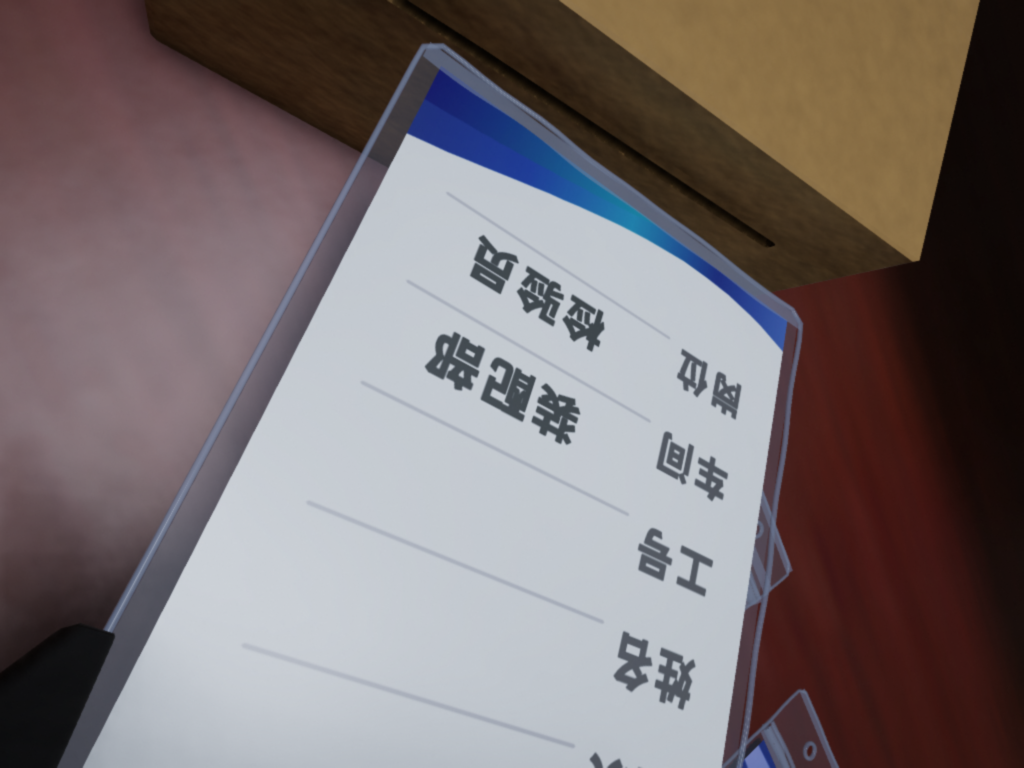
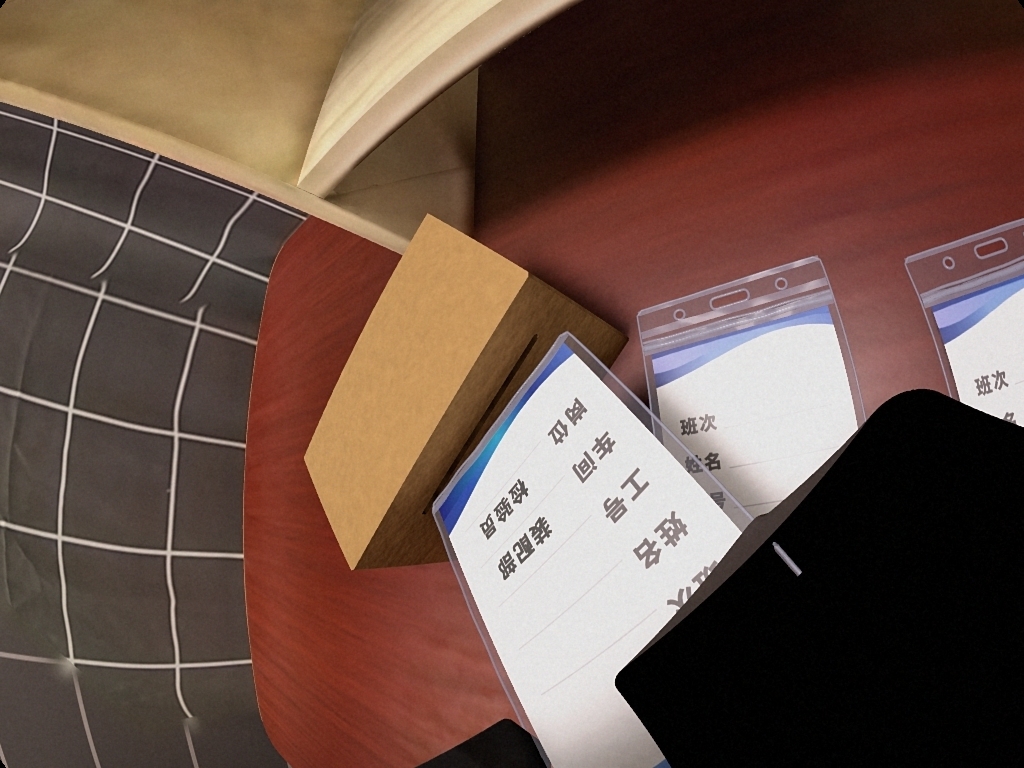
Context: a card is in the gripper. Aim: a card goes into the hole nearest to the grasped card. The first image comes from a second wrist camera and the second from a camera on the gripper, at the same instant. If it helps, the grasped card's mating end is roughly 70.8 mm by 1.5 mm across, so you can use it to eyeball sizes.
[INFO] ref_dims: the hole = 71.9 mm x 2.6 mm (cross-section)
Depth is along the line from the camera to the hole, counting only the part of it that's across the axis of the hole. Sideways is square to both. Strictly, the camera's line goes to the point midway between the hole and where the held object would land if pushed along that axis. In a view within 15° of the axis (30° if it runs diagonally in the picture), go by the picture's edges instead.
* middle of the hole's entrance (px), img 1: (600, 133)
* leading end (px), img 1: (641, 194)
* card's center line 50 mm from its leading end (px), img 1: (545, 532)
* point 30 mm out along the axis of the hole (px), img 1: (534, 319)
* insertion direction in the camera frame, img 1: [0.33, -0.93, 0.19]
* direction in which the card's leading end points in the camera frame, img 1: [0.29, -0.87, 0.40]
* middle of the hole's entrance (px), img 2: (474, 432)
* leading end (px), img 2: (491, 426)
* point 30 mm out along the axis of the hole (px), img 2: (532, 499)
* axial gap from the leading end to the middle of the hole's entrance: 7 mm
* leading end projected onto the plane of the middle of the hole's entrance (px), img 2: (478, 411)
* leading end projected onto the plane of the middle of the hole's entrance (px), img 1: (656, 149)
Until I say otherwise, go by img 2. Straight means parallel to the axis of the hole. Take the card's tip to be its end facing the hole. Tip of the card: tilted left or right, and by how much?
Right by 9°
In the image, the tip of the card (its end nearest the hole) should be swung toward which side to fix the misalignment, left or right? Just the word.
left
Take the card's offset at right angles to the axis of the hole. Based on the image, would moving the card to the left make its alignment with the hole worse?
No
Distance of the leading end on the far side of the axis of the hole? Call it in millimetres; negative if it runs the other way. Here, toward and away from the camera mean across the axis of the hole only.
-7
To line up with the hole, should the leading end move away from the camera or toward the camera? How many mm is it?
away, 7 mm
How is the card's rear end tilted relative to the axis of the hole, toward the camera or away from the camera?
toward
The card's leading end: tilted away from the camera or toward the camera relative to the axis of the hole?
away
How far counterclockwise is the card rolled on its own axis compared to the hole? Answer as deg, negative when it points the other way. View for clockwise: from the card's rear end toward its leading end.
-1
